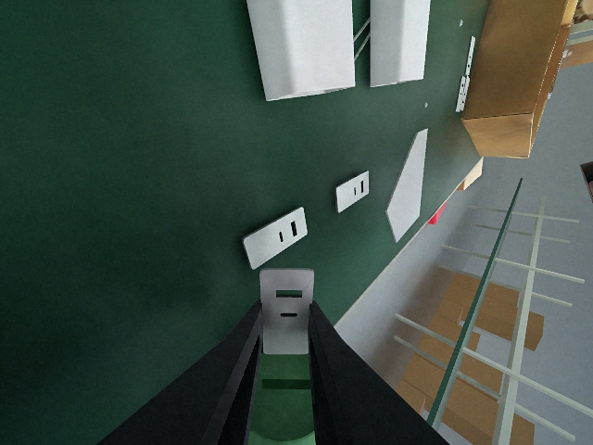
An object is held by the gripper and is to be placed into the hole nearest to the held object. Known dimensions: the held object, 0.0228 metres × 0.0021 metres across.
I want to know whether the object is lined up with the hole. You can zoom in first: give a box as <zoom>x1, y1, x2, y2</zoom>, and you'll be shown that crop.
<zoom>150, 230, 360, 440</zoom>
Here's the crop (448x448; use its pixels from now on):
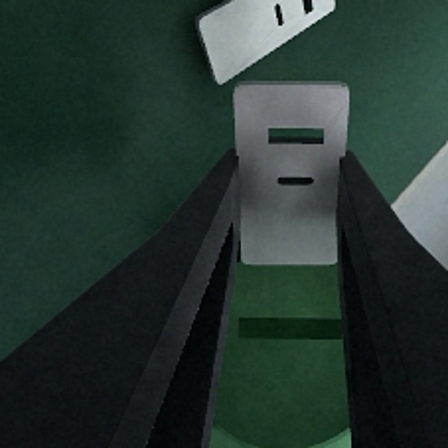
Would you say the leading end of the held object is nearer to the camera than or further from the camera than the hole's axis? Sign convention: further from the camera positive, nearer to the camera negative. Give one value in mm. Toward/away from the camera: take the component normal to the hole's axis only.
2.6
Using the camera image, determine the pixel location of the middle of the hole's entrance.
(289, 328)
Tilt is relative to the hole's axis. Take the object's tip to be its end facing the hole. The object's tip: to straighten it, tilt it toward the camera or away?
Toward, by 7°.
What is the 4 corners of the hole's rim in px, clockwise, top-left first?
(238, 317), (341, 318), (342, 339), (234, 338)
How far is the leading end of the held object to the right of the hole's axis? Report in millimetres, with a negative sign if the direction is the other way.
0.3
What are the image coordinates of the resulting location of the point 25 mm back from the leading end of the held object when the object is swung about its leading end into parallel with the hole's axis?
(288, 172)
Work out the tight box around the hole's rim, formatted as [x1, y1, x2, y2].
[234, 317, 342, 339]
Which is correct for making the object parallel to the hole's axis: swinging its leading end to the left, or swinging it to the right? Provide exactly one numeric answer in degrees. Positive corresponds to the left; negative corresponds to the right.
-1
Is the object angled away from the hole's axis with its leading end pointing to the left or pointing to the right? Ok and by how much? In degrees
1° left
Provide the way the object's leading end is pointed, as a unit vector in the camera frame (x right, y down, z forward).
[-0.03, 0.92, 0.40]
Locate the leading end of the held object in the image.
(289, 260)
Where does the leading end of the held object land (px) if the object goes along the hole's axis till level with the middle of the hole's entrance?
(290, 317)
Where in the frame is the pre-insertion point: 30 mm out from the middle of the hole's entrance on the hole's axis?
(288, 229)
